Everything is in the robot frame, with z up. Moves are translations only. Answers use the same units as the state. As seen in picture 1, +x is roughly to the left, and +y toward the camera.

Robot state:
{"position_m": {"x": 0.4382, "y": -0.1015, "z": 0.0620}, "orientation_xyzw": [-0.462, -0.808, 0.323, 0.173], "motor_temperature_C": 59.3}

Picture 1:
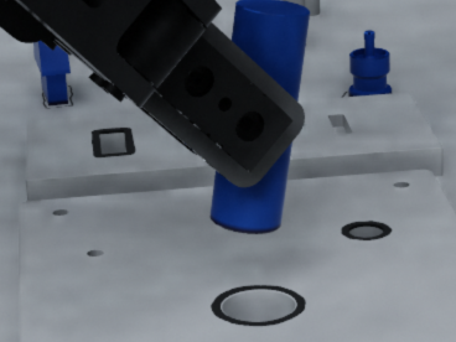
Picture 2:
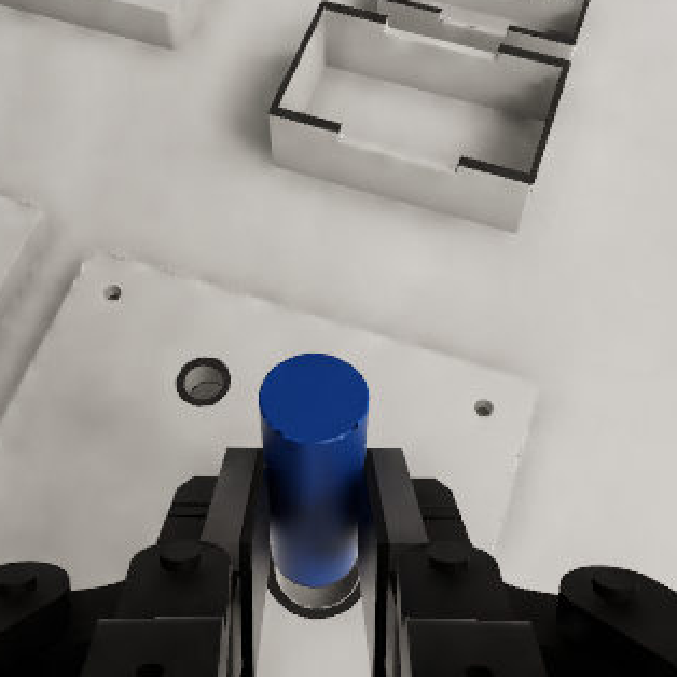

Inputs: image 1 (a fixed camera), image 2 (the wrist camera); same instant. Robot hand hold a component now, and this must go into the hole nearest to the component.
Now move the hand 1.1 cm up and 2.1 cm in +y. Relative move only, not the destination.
{"x": 0.0000, "y": 0.0210, "z": 0.0110}

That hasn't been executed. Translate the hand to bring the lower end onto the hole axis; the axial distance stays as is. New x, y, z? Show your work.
Now at {"x": 0.4382, "y": -0.1015, "z": 0.0620}
Move by {"x": -0.0021, "y": -0.0009, "z": 0.0000}
x: 0.4382 - 0.0021 = 0.4361
y: -0.1015 - 0.0009 = -0.1024
z: 0.0620 + 0.0000 = 0.0620
Answer: {"x": 0.4361, "y": -0.1024, "z": 0.0620}
